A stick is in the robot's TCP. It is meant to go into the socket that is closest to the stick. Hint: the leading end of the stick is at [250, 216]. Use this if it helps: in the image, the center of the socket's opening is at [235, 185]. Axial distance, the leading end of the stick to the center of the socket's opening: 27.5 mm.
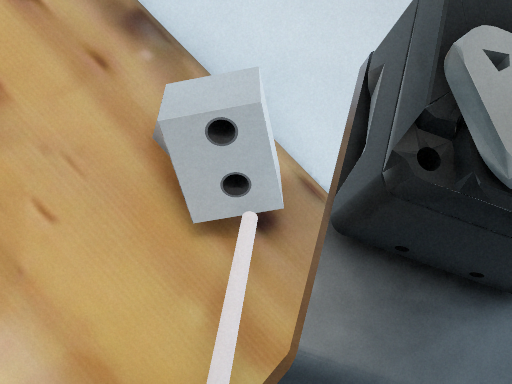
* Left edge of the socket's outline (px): [222, 185]
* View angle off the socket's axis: 36°
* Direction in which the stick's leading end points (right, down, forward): [0.11, -0.58, 0.81]
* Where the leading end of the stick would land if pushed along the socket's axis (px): [249, 182]
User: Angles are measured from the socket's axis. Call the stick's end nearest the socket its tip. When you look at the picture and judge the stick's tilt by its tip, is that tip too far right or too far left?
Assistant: The tip is too far right.
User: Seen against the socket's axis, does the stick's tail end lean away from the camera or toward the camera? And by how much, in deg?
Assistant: 1° toward
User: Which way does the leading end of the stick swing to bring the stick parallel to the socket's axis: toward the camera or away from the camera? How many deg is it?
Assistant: 1° toward
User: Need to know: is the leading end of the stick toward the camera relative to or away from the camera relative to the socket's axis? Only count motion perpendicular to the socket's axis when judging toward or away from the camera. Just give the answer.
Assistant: Toward
